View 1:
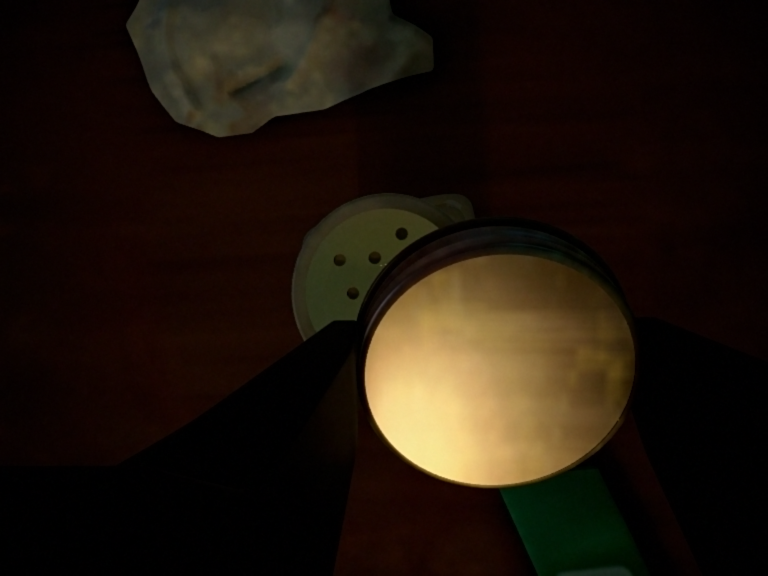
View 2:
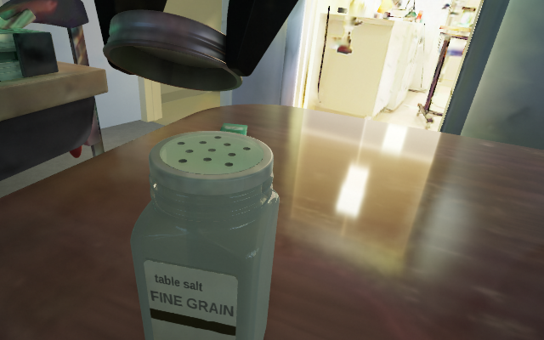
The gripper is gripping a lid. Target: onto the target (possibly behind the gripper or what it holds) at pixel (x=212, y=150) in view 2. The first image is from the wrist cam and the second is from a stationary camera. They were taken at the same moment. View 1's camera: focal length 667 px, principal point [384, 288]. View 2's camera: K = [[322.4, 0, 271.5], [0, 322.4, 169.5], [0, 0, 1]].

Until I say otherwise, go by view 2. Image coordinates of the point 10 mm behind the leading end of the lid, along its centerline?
[181, 44]

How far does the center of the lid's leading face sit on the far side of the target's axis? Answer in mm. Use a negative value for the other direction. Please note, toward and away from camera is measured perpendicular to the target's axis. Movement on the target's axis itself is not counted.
19.9

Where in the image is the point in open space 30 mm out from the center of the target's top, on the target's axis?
[212, 51]

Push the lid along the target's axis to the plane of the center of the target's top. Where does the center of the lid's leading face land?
[179, 129]

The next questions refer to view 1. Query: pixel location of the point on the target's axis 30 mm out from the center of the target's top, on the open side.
[357, 281]

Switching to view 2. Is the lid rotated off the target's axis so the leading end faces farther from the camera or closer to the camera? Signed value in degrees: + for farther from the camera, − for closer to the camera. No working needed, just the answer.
-26.0

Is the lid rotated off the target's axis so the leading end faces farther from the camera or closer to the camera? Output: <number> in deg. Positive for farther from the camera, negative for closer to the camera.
-26.0

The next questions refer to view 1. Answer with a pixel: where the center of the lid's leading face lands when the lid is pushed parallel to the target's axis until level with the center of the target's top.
[489, 341]

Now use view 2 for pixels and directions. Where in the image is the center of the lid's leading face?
[176, 73]

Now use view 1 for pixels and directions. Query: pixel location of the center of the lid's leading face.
[490, 345]

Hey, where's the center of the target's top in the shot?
[385, 290]

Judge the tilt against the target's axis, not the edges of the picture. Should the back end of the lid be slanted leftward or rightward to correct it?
It should be slanted leftward.

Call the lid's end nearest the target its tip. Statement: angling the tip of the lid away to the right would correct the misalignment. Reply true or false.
true

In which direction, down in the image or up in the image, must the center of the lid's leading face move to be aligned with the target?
Up

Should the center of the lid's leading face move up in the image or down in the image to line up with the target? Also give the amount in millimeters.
Up, 10.0 mm
